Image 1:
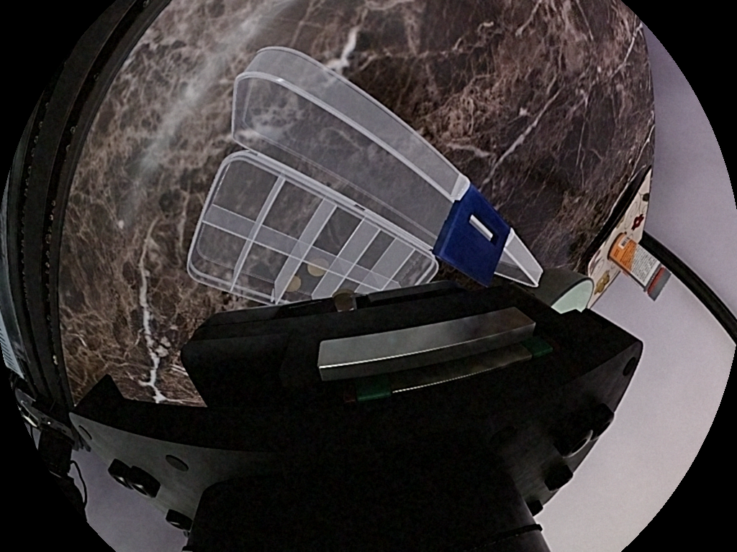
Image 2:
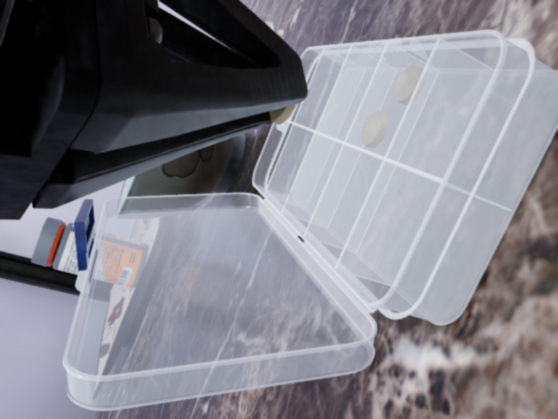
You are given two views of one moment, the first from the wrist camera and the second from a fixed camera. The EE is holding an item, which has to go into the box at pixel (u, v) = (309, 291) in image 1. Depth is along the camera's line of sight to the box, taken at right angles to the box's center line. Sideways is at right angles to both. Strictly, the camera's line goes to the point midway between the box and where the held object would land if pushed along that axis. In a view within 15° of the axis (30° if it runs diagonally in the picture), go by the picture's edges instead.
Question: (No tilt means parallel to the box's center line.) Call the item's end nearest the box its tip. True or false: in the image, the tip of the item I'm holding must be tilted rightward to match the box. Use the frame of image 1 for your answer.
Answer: False
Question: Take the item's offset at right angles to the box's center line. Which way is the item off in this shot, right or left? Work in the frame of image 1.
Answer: It's off to the right.
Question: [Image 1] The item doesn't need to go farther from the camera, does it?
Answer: Yes, it does.
